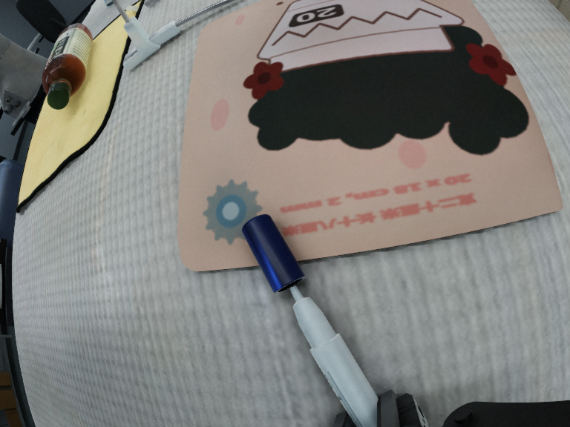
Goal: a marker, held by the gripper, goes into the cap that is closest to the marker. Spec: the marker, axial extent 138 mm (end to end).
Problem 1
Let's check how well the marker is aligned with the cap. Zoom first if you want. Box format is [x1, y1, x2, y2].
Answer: [230, 250, 330, 350]
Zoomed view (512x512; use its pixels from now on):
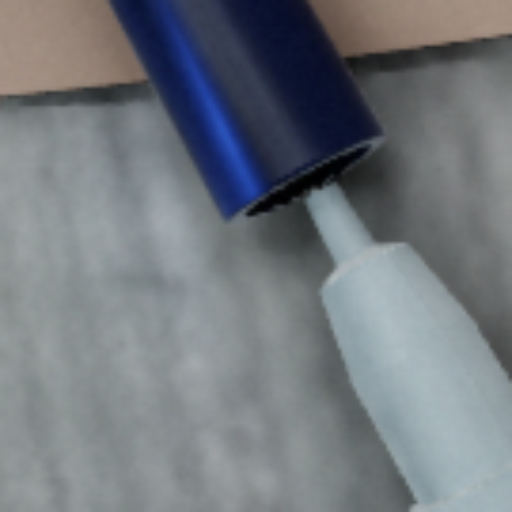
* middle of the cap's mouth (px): (307, 182)
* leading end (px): (320, 191)
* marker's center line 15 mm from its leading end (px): (411, 351)
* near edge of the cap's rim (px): (303, 174)
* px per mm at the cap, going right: 12.6
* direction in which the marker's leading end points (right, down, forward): [-0.48, -0.80, 0.36]
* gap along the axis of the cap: 0.9 mm
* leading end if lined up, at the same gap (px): (313, 191)
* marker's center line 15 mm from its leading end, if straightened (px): (412, 351)
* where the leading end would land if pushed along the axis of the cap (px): (314, 181)
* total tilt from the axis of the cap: 1°
